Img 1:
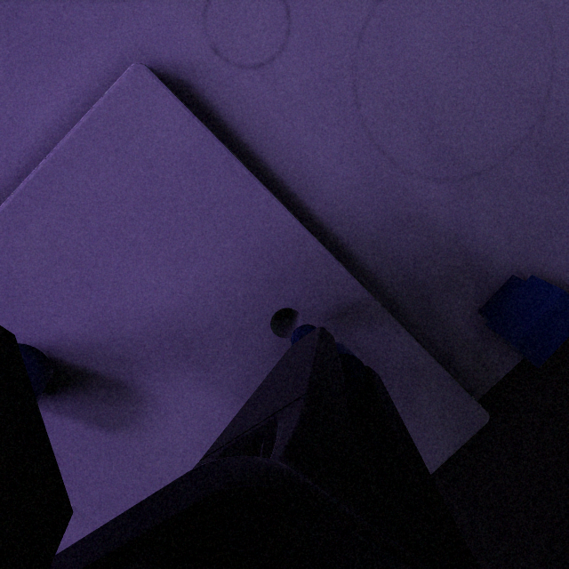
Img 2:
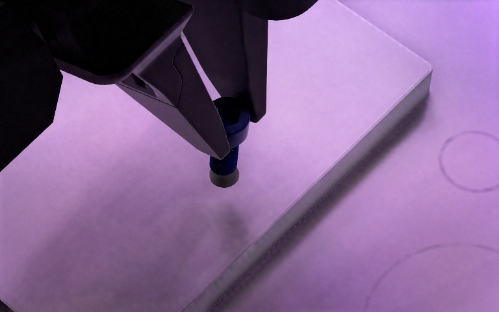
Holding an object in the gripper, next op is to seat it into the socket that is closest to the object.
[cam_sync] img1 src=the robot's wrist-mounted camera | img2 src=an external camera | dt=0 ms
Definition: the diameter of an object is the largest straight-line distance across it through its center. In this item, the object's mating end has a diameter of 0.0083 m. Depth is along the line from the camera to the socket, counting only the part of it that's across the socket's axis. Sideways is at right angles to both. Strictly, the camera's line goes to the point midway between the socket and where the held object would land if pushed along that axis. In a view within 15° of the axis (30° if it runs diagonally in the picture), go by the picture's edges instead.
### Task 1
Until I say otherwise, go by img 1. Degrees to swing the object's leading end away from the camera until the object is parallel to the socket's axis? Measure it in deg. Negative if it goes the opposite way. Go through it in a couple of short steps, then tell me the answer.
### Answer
If it were straight, the object would be seen about 26° from end-on
It's seen about 25° from end-on
Its rear end leans 26 - 25 = 1° closer to the camera, so its leading end points farther from the camera
Answer: -1

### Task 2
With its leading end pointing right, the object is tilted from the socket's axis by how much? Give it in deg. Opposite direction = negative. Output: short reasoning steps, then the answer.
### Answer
Leading end at (305, 337)
10 mm back along its center line: (316, 350)
If it were straight, that would be at (313, 353)
The difference has a component of 3.7 px right
At about 3.99 px/mm, that's 3.7 / 3.99 = 0.9 mm
Its rear end leans asin(0.9 / 10) = 5° that way, so its leading end points left
Answer: -5

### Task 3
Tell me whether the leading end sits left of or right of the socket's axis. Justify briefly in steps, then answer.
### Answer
Leading end at (305, 337), socket at (286, 323)
Gap along the axis ≈ 10.4 mm
Pushed straight in, it lands at (297, 323)
Its miss has a component of 9.3 px right
Scale that way ≈ 3.52 px/mm
Offset = 9.3 / 3.52 = 2.6 mm
Answer: Right

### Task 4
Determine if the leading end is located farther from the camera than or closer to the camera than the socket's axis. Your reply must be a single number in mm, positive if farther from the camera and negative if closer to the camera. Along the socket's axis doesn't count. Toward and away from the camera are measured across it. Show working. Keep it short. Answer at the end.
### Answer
Img 1: leading end at (305, 337), socket at (286, 323)
Img 2: leading end at (223, 164), socket at (224, 174)
Let g be the gap along the axis, d the offset away from img 1's camera, and s the offset to the right in img 1
s ≈ 2.6 mm
In img 1 it looks 5.7 mm out along the axis: 0.41 g + 0.91 d - 0.02 s = 5.7
In img 2 it looks 3.0 mm out along the axis: 0.54 g - 0.4 d - 0.74 s = 3.0
Solving: g = 10.3 mm, d = 1.7 mm
Answer: 1.7
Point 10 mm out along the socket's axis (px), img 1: (293, 337)
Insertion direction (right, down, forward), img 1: [-0.18, -0.30, 0.94]
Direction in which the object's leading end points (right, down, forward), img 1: [-0.24, -0.23, 0.94]
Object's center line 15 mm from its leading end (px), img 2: (226, 139)
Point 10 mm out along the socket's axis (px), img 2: (223, 156)
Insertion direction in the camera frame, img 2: [0.00, 0.55, 0.84]
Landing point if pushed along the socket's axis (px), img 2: (223, 183)

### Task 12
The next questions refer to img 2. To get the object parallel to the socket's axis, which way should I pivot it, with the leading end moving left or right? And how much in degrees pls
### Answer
4° right

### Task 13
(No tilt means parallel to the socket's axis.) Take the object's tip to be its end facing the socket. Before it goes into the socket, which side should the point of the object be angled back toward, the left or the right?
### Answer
It should be angled back toward the right.
